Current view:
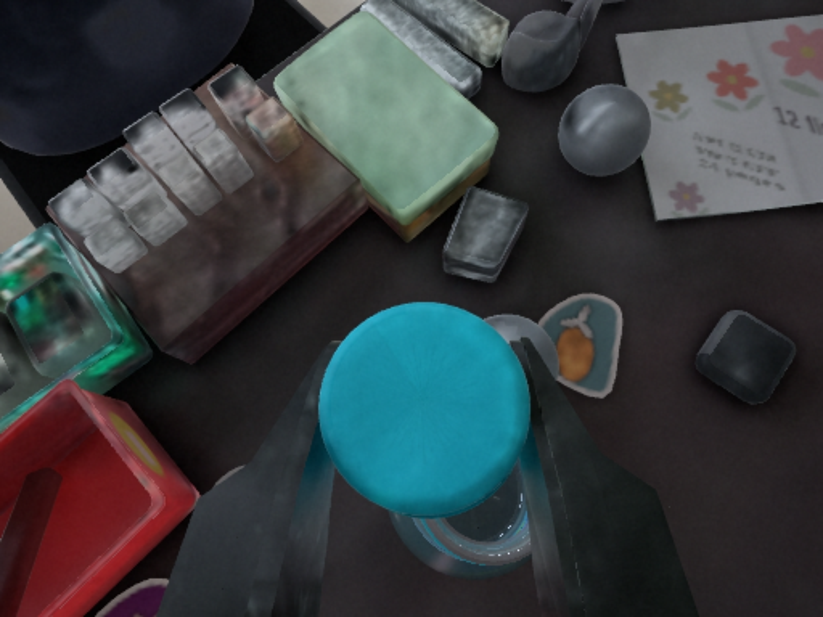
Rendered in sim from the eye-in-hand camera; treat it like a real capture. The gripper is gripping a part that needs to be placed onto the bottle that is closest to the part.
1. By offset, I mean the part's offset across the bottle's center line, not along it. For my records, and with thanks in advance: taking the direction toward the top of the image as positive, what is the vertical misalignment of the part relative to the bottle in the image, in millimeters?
+11 mm
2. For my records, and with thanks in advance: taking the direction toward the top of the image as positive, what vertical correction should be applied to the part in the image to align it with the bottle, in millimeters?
-11 mm
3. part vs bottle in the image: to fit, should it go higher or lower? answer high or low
low
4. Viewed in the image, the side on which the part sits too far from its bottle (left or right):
Left
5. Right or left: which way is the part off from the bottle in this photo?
It's off to the left.
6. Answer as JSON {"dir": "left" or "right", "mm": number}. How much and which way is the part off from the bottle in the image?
{"dir": "left", "mm": 11}
